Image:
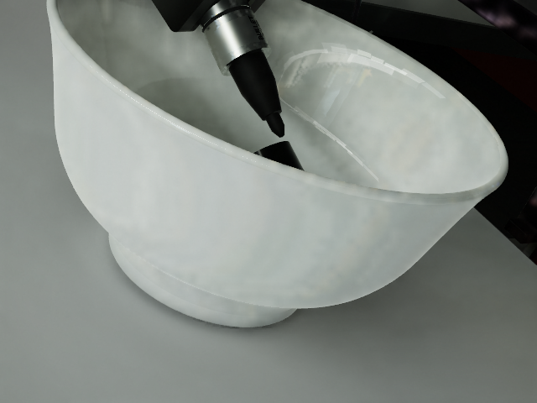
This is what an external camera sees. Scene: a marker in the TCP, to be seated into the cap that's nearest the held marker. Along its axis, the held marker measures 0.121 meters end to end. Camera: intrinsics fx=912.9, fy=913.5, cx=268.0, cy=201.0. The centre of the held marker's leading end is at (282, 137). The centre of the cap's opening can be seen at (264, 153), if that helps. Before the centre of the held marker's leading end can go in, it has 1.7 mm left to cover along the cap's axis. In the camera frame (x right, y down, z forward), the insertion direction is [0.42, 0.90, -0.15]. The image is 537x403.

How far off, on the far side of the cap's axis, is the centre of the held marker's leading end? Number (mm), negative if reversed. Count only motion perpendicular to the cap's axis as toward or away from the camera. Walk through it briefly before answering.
Leading end at (282, 137), cap at (264, 153)
Gap along the axis ≈ 1.7 mm
Pushed straight in, it lands at (284, 142)
Its miss has a component of 1.4 px toward the camera
Scale that way ≈ 0.73 px/mm
Offset = 1.4 / 0.73 = 1.9 mm
=> -1.9
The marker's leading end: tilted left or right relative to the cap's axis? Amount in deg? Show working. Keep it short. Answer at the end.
Leading end at (282, 137)
30 mm back along its center line: (237, 42)
If it were straight, that would be at (237, 42)
The difference has a component of 0.5 px left
At about 3.56 px/mm, that's 0.5 / 3.56 = 0.1 mm
Its tail end leans asin(0.1 / 30) = 0° that way
=> 0 deg
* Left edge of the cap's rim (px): (242, 164)
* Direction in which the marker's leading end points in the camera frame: [0.42, 0.89, -0.16]
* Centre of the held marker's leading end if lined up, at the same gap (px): (261, 148)
